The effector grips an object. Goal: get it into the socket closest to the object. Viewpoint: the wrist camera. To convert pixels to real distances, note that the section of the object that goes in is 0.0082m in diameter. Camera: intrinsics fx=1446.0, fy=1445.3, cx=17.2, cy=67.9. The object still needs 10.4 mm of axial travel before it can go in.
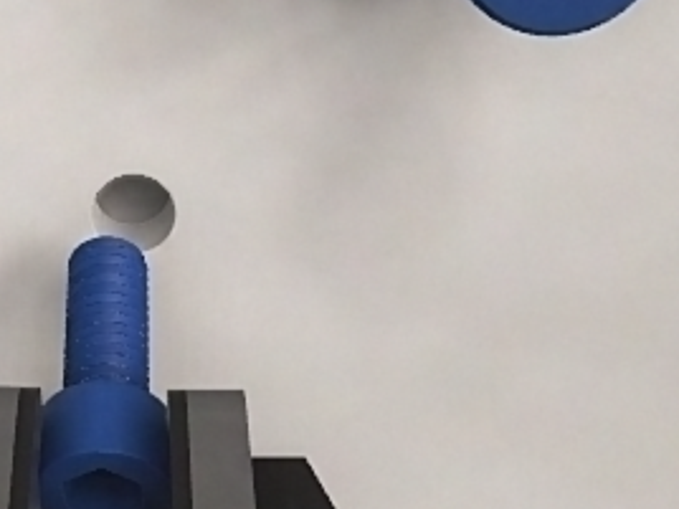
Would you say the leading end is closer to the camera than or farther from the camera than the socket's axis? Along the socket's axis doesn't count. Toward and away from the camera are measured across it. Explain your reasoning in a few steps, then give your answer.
Leading end at [108, 264], socket at [133, 214]
Gap along the axis ≈ 10.4 mm
Pushed straight in, it lands at [107, 228]
Its miss has a component of 13.6 px farther from the camera
Scale that way ≈ 8.47 px/mm
Offset = 13.6 / 8.47 = 1.6 mm
So: Farther

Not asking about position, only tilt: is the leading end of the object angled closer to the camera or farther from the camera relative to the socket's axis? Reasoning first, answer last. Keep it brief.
If it were straight, the object would be seen about 22° from end-on
It's seen about 47° from end-on
Its rear end leans 47 - 22 = 25° farther from the camera, so its leading end points closer to the camera
So: Closer
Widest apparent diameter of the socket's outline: 82 px
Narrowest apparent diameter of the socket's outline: 77 px
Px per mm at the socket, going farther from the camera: 8.5
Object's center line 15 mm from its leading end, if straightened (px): [108, 324]
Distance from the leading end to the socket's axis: 3.3 mm
